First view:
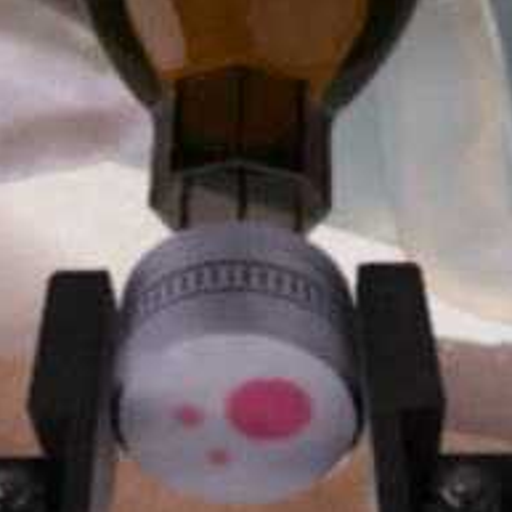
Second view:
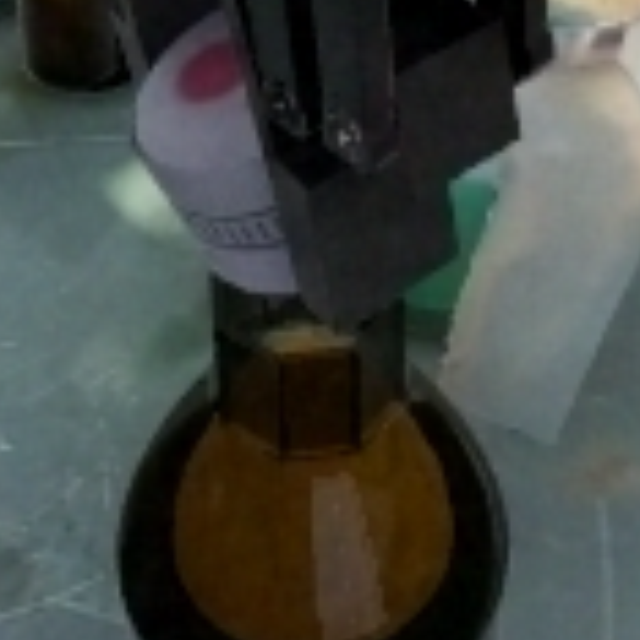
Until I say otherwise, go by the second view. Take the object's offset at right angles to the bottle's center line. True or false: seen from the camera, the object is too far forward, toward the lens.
False

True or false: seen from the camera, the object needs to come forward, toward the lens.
True

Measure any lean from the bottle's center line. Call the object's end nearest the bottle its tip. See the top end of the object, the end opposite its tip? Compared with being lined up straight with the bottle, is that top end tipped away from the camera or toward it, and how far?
Toward the camera, 10 degrees.

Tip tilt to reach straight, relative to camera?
10° toward the camera.

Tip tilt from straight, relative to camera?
10° away from the camera.

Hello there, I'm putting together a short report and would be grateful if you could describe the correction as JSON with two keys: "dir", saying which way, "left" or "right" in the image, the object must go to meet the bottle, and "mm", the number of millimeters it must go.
{"dir": "left", "mm": 1}

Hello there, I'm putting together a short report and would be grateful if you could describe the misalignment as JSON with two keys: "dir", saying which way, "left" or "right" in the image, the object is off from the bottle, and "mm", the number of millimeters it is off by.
{"dir": "right", "mm": 1}

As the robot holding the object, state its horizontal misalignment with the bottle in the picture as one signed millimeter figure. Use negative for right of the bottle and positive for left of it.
-1 mm

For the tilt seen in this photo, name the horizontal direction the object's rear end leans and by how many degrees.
Left, 22°

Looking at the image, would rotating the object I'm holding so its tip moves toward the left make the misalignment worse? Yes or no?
No

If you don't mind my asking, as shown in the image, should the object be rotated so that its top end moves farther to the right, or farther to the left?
Its top end should move 22° farther to the right.
